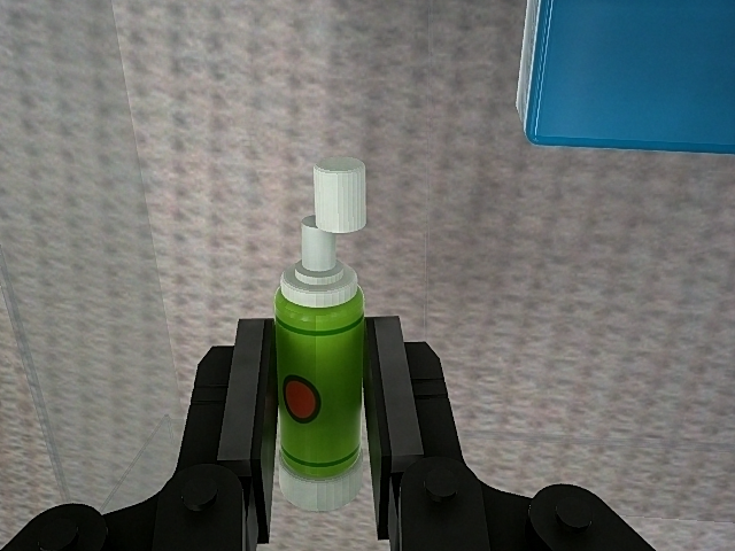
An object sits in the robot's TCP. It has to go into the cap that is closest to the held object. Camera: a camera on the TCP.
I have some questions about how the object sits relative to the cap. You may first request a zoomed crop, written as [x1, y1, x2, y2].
[200, 190, 380, 370]
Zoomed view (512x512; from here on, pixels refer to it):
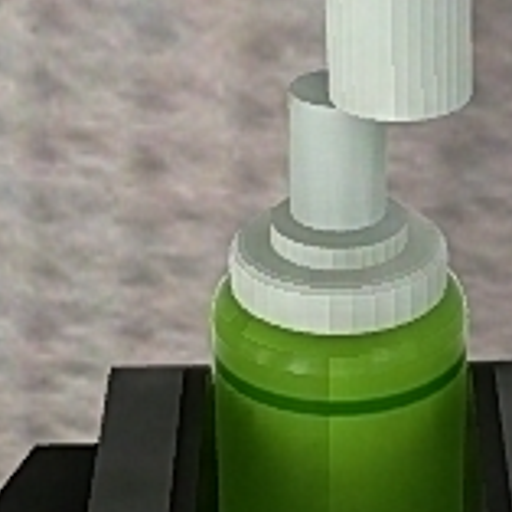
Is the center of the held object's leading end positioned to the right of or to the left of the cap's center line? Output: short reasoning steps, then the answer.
Leading end at (338, 87), cap at (400, 92)
Gap along the axis ≈ 0.2 mm
Pushed straight in, it lands at (338, 84)
Its miss has a component of 61.8 px to the left
Scale that way ≈ 15.44 px/mm
Offset = 61.8 / 15.44 = 4.0 mm
Answer: left
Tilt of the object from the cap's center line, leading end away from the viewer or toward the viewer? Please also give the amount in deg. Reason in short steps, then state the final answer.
Leading end at (338, 87)
30 mm back along its center line: (341, 475)
If it were straight, that would be at (353, 477)
The difference has a component of 2.2 px away from the viewer
At about 7.71 px/mm, that's 2.2 / 7.71 = 0.3 mm
Its back end leans asin(0.3 / 30) = 1° that way, so its leading end points toward the viewer
Answer: 1° toward
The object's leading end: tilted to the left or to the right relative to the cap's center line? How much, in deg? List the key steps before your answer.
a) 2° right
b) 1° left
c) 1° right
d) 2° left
Leading end at (338, 87)
30 mm back along its center line: (341, 475)
If it were straight, that would be at (353, 477)
The difference has a component of 11.5 px to the left
At about 13.93 px/mm, that's 11.5 / 13.93 = 0.8 mm
Its back end leans asin(0.8 / 30) = 2° that way, so its leading end points to the right
Answer: a
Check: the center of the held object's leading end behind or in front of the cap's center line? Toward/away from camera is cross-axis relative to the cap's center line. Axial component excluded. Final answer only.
behind
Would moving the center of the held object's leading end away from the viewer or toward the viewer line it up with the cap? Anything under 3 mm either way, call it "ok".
ok
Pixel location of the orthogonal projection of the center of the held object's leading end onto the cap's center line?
(400, 95)
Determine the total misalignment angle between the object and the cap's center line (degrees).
2
